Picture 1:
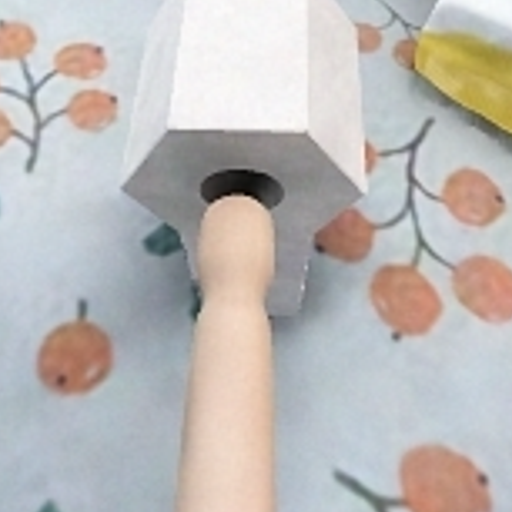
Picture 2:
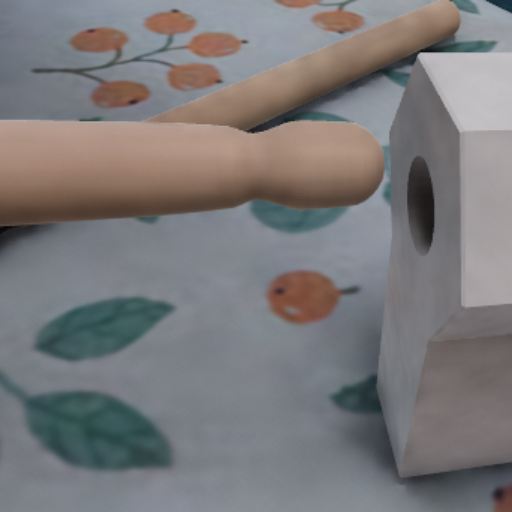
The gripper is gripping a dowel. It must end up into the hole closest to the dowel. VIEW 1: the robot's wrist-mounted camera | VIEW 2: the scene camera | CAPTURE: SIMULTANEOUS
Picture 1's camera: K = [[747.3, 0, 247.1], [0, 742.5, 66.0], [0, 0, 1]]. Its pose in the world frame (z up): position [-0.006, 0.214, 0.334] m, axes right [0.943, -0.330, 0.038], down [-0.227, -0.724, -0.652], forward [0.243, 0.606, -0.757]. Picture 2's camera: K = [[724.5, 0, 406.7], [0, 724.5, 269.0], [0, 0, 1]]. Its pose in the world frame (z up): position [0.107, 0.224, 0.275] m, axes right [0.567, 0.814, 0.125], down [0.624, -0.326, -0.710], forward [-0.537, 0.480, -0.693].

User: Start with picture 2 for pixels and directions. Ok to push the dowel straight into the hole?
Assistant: Not yet. Move the dowel 8.0 mm toward the bottom of the picture and 5.6 mm away from the viewer. Then push it straight in.
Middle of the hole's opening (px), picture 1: (241, 192)
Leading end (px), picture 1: (238, 199)
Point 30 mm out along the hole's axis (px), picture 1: (233, 323)
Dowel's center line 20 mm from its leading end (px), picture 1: (234, 290)
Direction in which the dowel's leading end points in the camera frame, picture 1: [0.03, -0.74, 0.67]
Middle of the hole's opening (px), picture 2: (419, 206)
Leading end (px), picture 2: (384, 163)
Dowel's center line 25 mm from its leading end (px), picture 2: (240, 167)
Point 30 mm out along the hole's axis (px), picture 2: (258, 214)
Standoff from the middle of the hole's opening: 7.7 mm
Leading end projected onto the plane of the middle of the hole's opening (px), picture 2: (426, 162)
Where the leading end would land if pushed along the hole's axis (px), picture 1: (240, 168)
